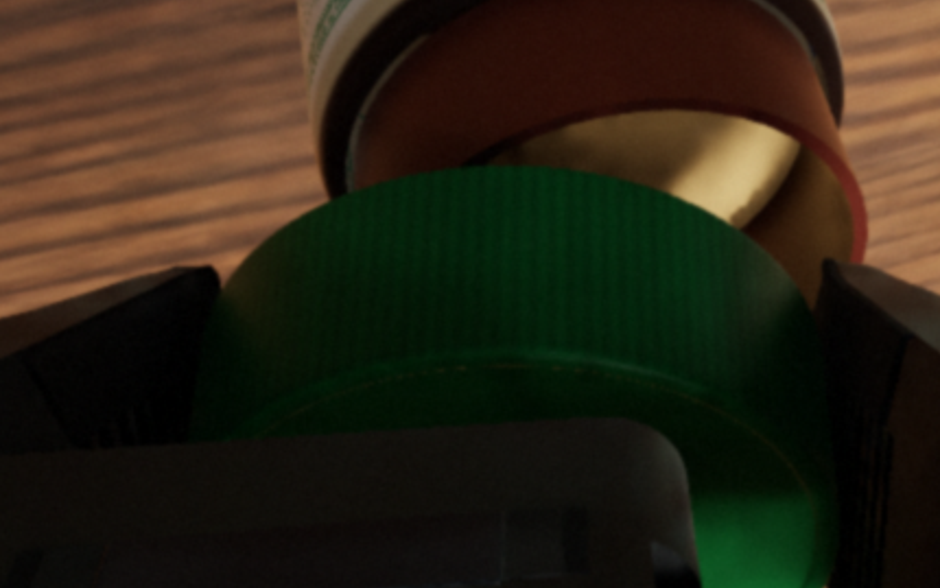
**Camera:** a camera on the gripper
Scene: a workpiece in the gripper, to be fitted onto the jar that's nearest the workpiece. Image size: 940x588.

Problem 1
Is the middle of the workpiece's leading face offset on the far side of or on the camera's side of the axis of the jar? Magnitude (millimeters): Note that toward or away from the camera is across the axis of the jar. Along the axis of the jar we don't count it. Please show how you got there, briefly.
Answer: Leading end at [517, 387], jar at [626, 283]
Gap along the axis ≈ 13.6 mm
Pushed straight on, it lands at [498, 294]
Its miss has a component of 17.4 px towards the camera
Scale that way ≈ 5.43 px/mm
Offset = 17.4 / 5.43 = 3.2 mm
Answer: Camera's side, 3.2 mm
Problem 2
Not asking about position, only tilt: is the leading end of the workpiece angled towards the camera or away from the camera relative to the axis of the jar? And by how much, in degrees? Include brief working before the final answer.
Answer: If it were straight, the workpiece would be seen about 54° from end-on
It's seen about 51° from end-on
Its rear end leans 54 - 51 = 3° towards the camera, so its leading end points away from the camera
Answer: Away, 3 deg
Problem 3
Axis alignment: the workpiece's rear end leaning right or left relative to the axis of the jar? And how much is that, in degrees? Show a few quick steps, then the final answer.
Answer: Leading end at [517, 387]
10 mm back along its center line: [516, 460]
If it were straight, that would be at [532, 461]
The difference has a component of 15.1 px left
At about 9.39 px/mm, that's 15.1 / 9.39 = 1.6 mm
Its rear end leans asin(1.6 / 10) = 9° that way, so its leading end points right
Answer: Left, 9 deg
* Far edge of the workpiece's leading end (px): [561, 554]
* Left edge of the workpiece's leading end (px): [216, 418]
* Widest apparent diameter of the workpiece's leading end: 622 px
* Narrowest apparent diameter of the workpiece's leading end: 390 px
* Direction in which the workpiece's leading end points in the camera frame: [-0.06, -0.77, 0.64]
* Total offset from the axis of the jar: 15.1 mm
